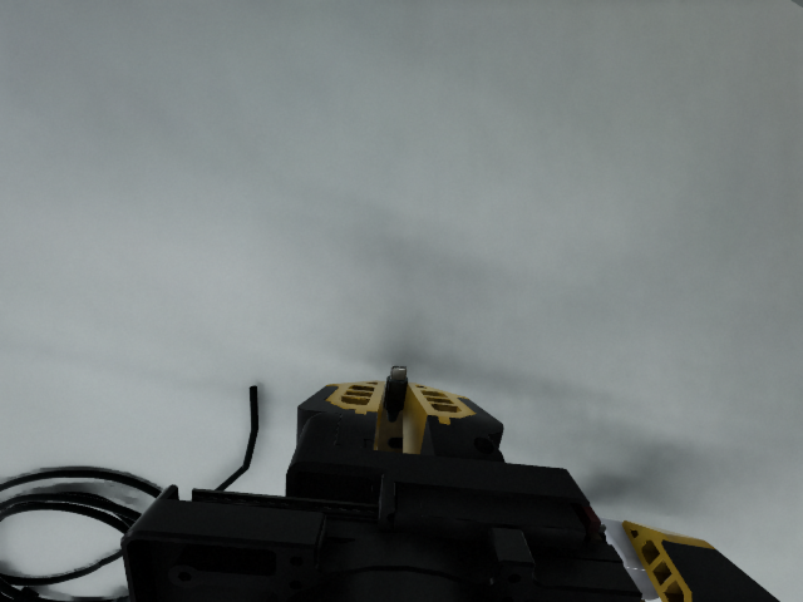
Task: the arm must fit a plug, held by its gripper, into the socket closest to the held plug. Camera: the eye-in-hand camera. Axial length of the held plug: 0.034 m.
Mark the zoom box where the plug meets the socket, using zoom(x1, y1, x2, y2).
zoom(320, 330, 450, 460)
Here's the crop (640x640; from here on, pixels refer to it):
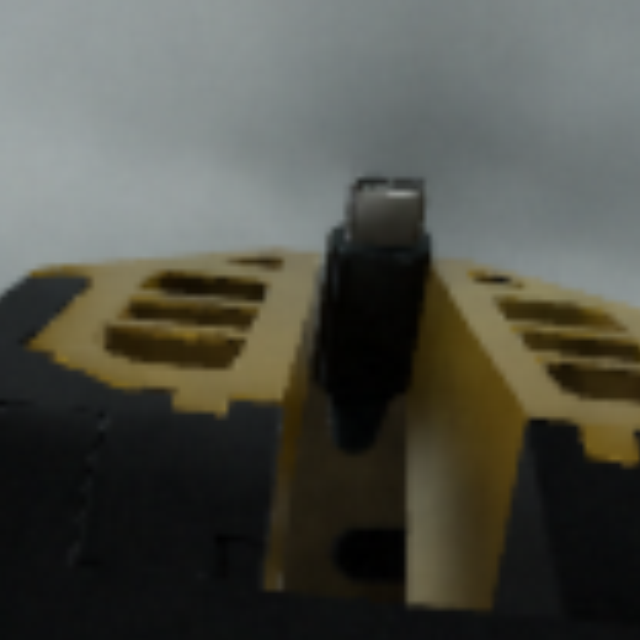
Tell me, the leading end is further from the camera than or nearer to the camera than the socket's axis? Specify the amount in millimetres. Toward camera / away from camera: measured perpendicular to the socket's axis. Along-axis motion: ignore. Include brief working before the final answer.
Leading end at (353, 439), socket at (389, 554)
Gap along the axis ≈ 12.5 mm
Pushed straight in, it lands at (341, 526)
Its miss has a component of 19.4 px further from the camera
Scale that way ≈ 6.84 px/mm
Offset = 19.4 / 6.84 = 2.8 mm
Answer: Further, 2.8 mm
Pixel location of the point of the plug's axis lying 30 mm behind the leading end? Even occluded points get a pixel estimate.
(385, 217)
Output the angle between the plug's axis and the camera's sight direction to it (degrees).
47 degrees
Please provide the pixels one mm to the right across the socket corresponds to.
8.8
